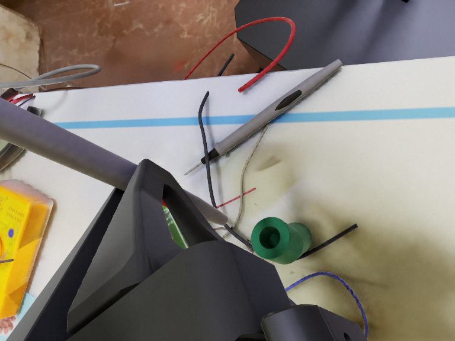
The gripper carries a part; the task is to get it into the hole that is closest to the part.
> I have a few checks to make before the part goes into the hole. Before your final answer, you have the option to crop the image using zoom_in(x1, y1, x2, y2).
zoom_in(200, 170, 340, 310)
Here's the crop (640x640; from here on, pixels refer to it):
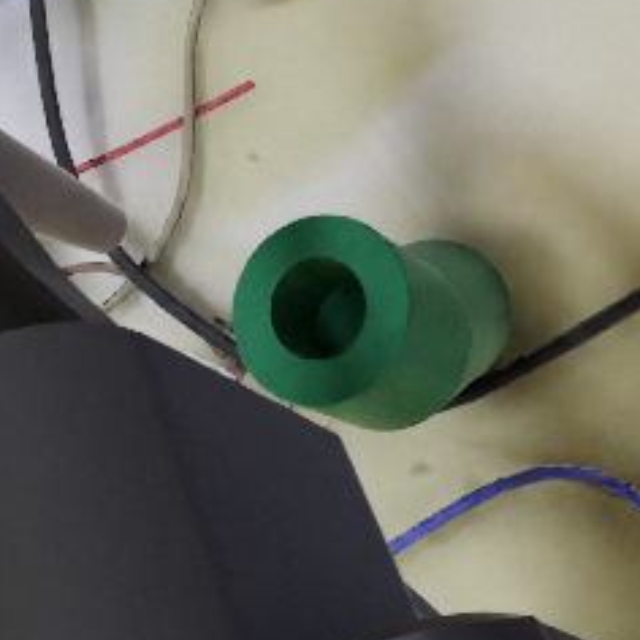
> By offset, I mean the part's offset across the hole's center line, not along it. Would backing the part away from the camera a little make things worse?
Yes
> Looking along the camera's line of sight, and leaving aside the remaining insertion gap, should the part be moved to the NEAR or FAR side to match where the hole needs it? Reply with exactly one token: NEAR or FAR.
NEAR
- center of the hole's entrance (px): (317, 308)
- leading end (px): (106, 229)
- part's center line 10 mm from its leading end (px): (54, 205)
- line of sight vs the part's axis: 39°
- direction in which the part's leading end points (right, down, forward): [0.56, 0.37, 0.74]
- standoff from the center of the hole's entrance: 46.5 mm
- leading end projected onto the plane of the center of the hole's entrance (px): (278, 307)
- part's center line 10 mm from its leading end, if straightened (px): (60, 207)
